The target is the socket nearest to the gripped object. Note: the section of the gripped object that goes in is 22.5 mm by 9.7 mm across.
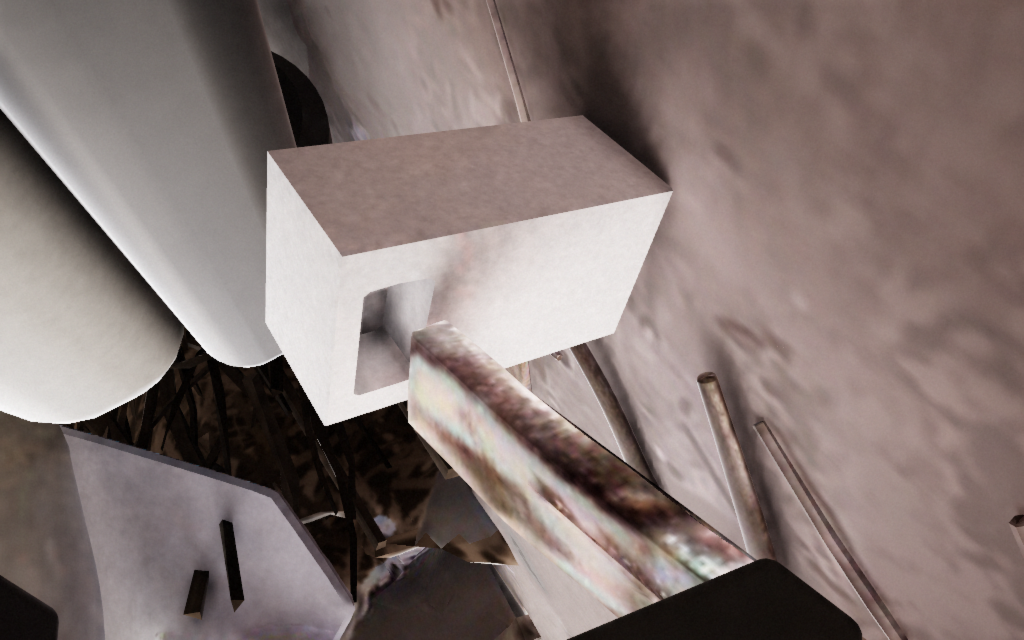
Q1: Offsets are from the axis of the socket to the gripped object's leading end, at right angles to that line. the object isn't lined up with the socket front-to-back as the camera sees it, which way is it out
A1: back, away from the camera
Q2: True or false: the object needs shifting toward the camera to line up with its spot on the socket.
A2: True
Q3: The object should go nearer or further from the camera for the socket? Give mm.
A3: Nearer, 9 mm.
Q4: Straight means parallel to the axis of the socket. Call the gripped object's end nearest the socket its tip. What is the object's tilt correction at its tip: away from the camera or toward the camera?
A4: The tip needs 2° toward the camera.
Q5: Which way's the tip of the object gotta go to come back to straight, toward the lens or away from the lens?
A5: Toward
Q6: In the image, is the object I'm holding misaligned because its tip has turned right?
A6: No
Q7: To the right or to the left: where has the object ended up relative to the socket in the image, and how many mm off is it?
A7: To the right, 1 mm
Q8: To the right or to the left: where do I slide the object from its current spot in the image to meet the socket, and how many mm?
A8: To the left, 1 mm
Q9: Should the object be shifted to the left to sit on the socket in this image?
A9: Yes
